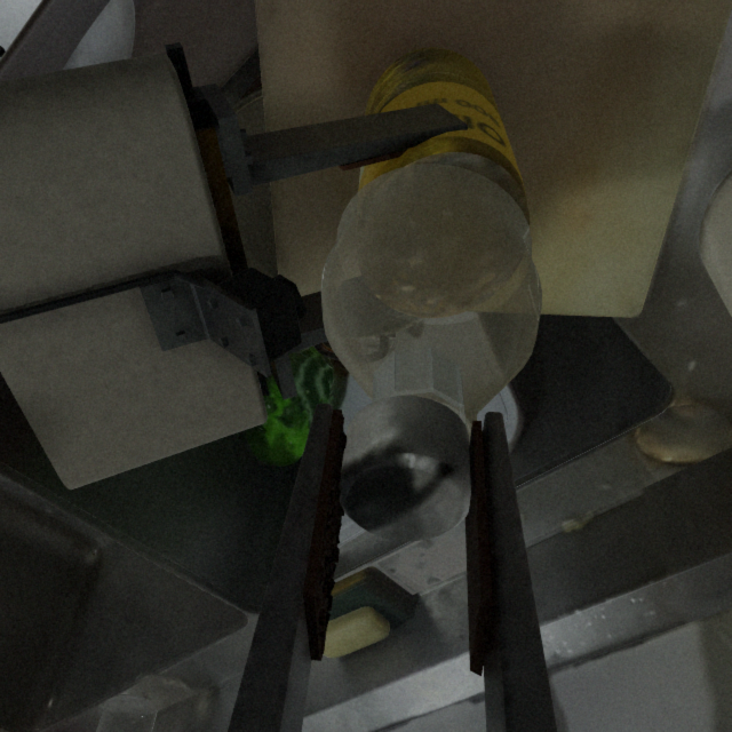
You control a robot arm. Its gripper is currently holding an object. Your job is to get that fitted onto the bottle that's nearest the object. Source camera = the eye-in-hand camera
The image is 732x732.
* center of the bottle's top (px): [419, 423]
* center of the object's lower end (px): [407, 440]
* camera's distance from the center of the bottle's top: 17.9 cm
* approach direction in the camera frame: [0.05, -0.64, 0.77]

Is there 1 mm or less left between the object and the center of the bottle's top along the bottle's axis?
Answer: no
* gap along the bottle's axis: 6.6 mm
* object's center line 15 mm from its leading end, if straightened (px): [406, 488]
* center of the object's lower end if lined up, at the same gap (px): [419, 442]
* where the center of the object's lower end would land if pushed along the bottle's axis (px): [407, 422]

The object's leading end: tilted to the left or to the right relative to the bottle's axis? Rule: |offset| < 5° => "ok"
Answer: ok

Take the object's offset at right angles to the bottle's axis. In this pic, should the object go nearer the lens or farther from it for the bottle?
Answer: Farther

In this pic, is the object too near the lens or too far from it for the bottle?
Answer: Too near

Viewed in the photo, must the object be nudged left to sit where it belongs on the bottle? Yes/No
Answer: No

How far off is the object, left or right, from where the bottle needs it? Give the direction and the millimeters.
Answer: 3.0 mm left
